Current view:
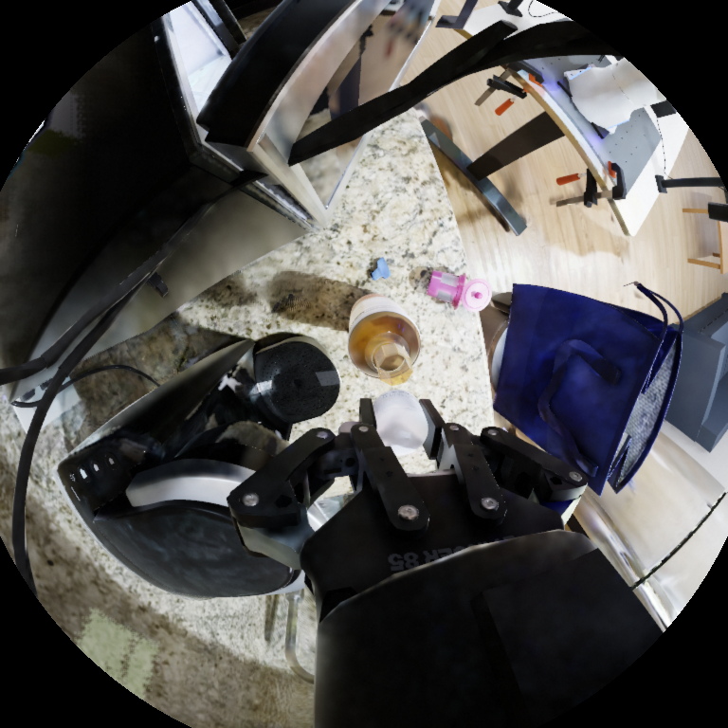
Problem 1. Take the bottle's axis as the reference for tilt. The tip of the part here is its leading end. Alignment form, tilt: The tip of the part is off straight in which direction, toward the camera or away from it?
The tip is off straight by 6° away from the camera.
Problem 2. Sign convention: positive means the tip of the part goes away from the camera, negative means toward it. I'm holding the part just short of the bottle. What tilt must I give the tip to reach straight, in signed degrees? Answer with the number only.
-6
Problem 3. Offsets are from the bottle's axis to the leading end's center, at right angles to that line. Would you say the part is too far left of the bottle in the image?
Yes
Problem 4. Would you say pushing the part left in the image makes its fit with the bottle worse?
Yes
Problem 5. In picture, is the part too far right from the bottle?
No
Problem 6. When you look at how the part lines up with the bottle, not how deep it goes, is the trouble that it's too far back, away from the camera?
Yes
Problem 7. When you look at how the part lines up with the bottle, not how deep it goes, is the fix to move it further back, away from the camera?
No
